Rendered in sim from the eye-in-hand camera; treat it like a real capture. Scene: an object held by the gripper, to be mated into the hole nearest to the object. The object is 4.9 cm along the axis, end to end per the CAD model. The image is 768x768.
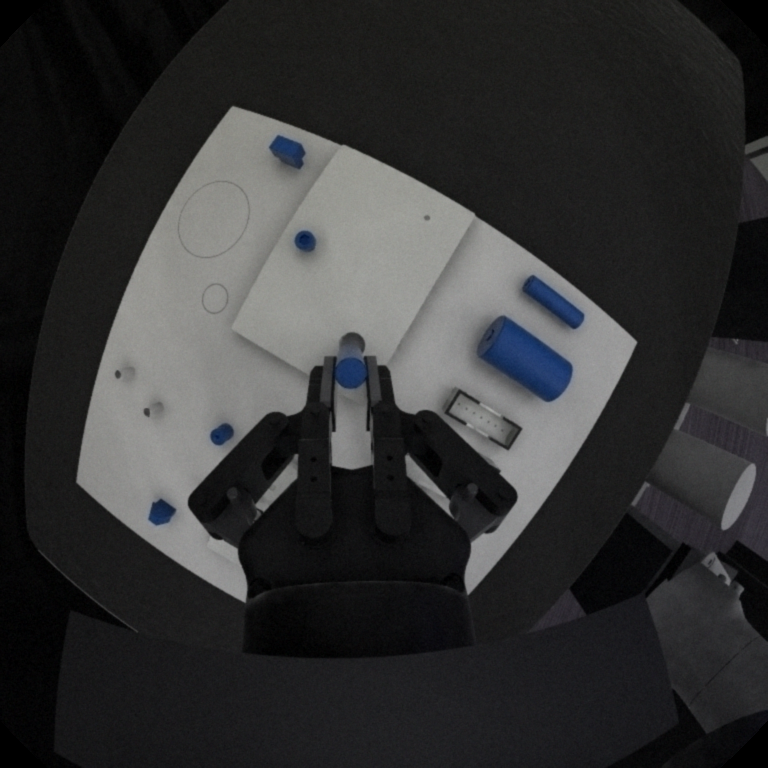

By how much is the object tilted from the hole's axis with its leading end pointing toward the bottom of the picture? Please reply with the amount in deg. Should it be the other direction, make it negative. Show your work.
Leading end at (349, 356)
30 mm back along its center line: (350, 366)
If it were straight, that would be at (344, 360)
The difference has a component of 5.4 px toward the bottom of the picture
At about 1.84 px/mm, that's 5.4 / 1.84 = 2.9 mm
Its rear end leans asin(2.9 / 30) = 6° that way, so its leading end points toward the top of the picture
So: -6
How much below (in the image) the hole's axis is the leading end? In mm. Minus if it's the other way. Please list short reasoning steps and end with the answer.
Leading end at (349, 356), hole at (351, 345)
Gap along the axis ≈ 4.4 mm
Pushed straight in, it lands at (350, 355)
Its miss has a component of 10.4 px toward the bottom of the picture
Scale that way ≈ 1.56 px/mm
Offset = 10.4 / 1.56 = 6.7 mm
So: +6.7
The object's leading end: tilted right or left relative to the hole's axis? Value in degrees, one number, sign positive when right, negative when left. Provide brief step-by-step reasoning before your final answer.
Leading end at (349, 356)
30 mm back along its center line: (350, 366)
If it were straight, that would be at (344, 360)
The difference has a component of 5.7 px right
At about 1.83 px/mm, that's 5.7 / 1.83 = 3.1 mm
Its rear end leans asin(3.1 / 30) = 6° that way, so its leading end points left
So: -6
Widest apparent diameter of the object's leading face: 25 px
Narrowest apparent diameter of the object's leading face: 25 px
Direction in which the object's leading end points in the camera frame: [-0.11, -0.25, 0.96]
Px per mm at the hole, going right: 1.6
